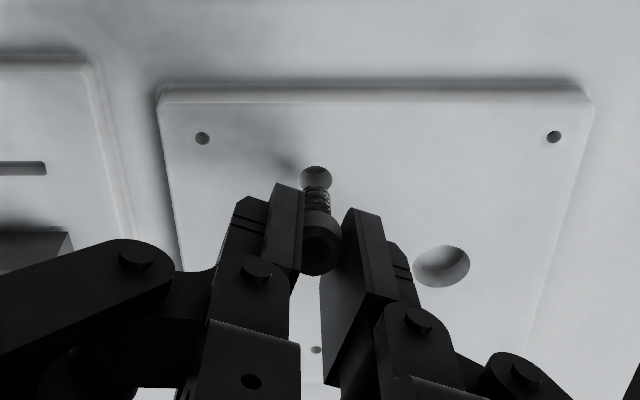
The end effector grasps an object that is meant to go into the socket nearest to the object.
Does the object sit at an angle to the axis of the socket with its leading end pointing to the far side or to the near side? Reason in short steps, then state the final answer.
Leading end at [314, 199]
20 mm back along its center line: [313, 234]
If it were straight, that would be at [315, 250]
The difference has a component of 14.9 px to the near side
At about 3.27 px/mm, that's 14.9 / 3.27 = 4.6 mm
Its rear end leans asin(4.6 / 20) = 13° that way, so its leading end points to the far side
=> Far side
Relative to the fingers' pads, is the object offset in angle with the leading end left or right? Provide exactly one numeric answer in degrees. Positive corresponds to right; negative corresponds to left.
1
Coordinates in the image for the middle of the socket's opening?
[315, 180]
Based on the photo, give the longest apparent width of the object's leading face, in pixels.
32
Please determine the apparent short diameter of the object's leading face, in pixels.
29
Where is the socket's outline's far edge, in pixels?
[315, 193]
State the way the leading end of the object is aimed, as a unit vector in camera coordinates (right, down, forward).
[0.00, -0.41, 0.91]
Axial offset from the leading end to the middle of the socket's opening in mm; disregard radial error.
8.3 mm
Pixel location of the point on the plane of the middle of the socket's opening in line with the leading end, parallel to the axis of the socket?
[314, 180]
